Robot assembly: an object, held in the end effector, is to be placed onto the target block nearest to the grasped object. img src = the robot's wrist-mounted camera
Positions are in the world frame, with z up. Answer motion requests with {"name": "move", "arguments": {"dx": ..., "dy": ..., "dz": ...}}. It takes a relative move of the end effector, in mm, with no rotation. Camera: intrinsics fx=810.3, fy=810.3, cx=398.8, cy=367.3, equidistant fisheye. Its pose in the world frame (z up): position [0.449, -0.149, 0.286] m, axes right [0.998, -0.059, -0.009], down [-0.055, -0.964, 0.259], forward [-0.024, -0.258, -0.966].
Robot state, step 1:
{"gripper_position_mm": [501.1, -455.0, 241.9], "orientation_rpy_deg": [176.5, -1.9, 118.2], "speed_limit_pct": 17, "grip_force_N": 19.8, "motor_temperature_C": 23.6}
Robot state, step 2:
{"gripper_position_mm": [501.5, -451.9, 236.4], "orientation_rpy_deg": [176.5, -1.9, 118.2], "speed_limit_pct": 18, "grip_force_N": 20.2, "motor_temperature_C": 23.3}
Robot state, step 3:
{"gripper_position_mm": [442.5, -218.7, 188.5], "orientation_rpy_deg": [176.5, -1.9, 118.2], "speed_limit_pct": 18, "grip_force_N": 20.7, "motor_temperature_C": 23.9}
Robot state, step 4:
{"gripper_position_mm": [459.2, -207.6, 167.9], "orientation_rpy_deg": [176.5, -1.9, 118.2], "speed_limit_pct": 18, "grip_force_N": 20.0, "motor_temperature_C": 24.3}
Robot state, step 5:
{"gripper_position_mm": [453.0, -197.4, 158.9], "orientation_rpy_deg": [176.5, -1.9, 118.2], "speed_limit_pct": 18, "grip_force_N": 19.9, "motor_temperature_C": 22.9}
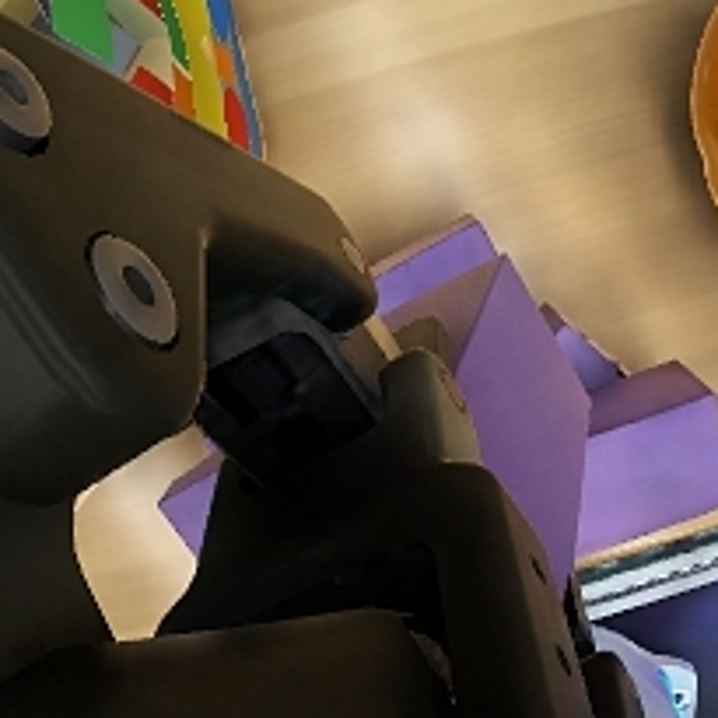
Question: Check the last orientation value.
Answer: [176.5, -1.9, 118.2]
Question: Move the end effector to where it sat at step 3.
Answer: {"name": "move", "arguments": {"dx": -10.5, "dy": -21.3, "dz": 29.6}}
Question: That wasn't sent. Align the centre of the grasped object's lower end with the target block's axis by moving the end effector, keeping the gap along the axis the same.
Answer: {"name": "move", "arguments": {"dx": 0.5, "dy": -2.8, "dz": 0.0}}
